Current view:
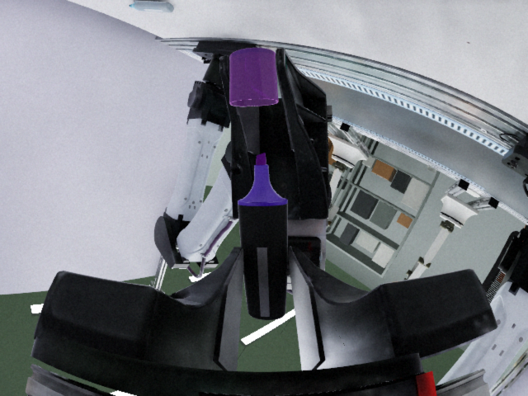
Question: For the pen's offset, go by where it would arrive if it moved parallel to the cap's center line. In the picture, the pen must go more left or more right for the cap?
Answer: More left
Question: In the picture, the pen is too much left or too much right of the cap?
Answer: Too much right
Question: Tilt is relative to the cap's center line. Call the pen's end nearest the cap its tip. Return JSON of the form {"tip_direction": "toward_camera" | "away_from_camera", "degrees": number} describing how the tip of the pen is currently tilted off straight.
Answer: {"tip_direction": "toward_camera", "degrees": 2}
